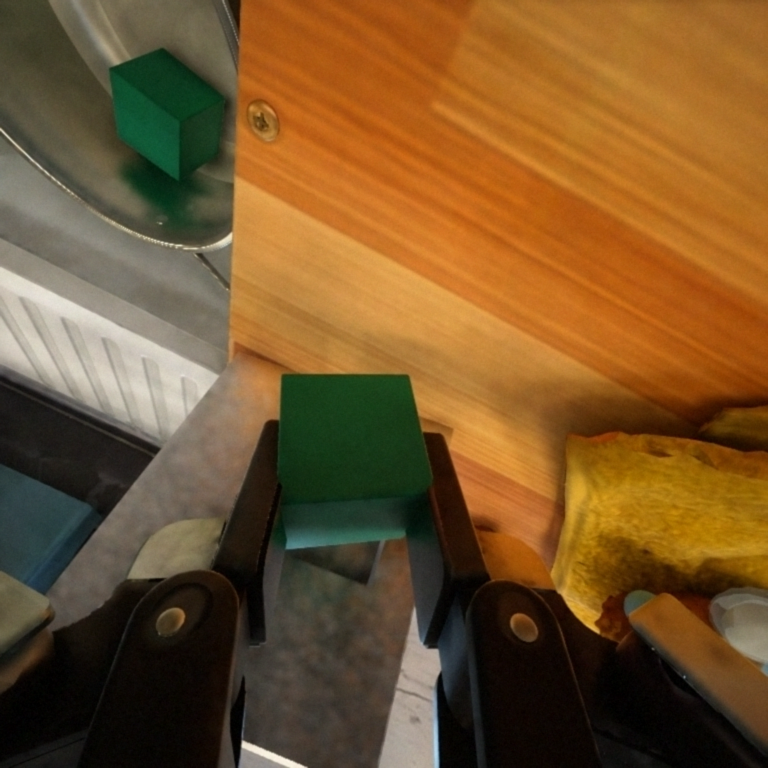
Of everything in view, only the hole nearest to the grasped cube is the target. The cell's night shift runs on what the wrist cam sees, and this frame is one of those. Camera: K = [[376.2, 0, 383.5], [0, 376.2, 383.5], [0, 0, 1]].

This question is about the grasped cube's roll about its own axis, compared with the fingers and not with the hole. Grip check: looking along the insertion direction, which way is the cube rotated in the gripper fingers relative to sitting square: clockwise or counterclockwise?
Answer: Counterclockwise
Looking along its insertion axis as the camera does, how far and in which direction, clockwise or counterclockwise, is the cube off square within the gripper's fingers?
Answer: It's 8° counterclockwise off square in the fingers.
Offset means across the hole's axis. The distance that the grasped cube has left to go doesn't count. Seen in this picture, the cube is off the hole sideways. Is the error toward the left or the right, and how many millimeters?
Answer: Toward the left, 0.6 mm
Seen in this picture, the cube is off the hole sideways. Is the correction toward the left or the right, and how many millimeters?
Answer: Toward the right, 0.6 mm
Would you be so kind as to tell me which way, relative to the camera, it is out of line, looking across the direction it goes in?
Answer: Away from the camera
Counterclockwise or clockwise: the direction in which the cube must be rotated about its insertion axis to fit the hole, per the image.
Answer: clockwise
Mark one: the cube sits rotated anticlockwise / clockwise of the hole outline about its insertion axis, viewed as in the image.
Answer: anticlockwise
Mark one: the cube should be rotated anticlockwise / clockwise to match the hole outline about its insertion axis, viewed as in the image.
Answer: clockwise
